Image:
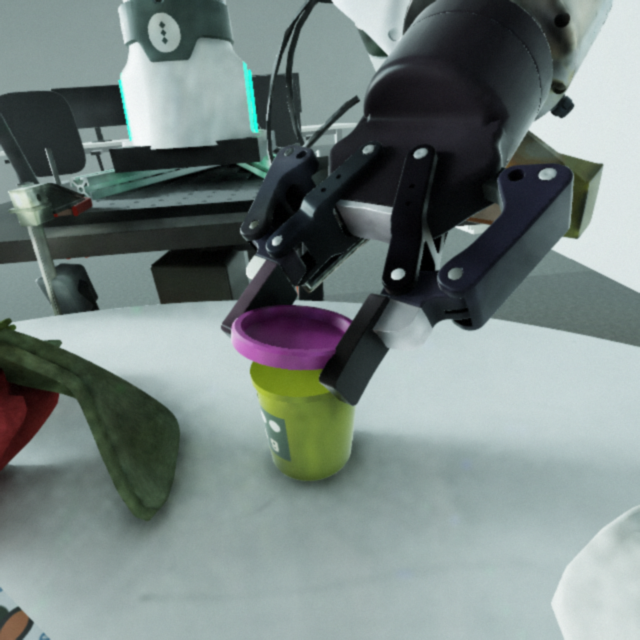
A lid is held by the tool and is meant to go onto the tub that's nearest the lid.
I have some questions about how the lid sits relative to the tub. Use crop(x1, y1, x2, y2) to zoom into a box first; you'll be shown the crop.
crop(190, 260, 400, 470)
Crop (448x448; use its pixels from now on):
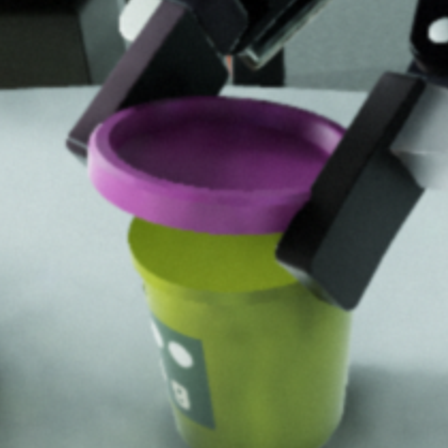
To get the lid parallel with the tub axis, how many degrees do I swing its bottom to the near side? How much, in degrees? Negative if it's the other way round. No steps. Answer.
-4
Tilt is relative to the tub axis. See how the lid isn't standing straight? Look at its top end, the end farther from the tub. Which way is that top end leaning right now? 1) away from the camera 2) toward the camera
1
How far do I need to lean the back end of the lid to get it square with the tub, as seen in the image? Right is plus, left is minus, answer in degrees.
-9°
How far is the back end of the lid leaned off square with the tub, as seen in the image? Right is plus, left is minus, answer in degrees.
9°
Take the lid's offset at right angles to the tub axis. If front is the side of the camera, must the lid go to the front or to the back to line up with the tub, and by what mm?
To the back, 5 mm.
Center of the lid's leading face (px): [227, 171]
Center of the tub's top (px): [247, 220]
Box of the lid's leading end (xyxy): [87, 123, 363, 236]
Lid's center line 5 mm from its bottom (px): [229, 146]
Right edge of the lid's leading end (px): [362, 177]
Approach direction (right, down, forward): [0.07, 0.90, 0.44]
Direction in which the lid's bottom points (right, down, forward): [-0.08, 0.93, 0.35]
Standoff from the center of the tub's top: 14 mm
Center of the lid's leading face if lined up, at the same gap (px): [241, 157]
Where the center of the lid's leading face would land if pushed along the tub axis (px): [234, 235]
